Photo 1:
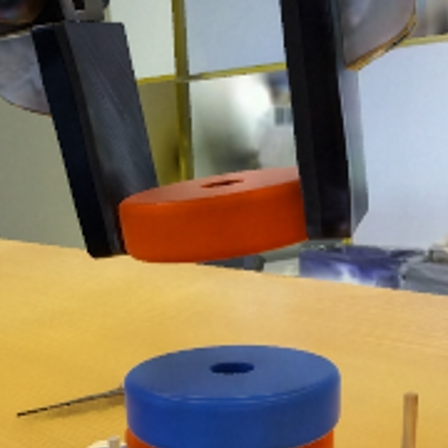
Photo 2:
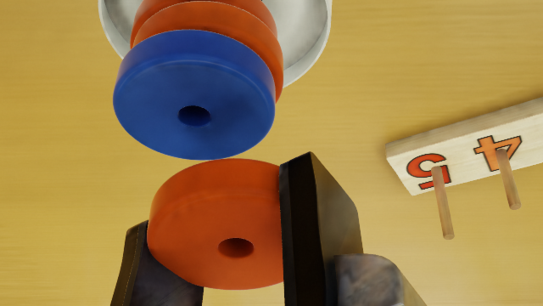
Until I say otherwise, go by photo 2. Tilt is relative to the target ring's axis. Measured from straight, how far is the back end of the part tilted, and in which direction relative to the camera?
7°, toward the camera
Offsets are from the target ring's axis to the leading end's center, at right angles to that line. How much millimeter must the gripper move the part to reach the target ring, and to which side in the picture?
11.0 mm to the left
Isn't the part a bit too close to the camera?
No
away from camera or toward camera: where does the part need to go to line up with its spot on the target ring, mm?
toward camera, 7.7 mm
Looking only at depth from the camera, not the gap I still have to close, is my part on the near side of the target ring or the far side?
It's on the far side.
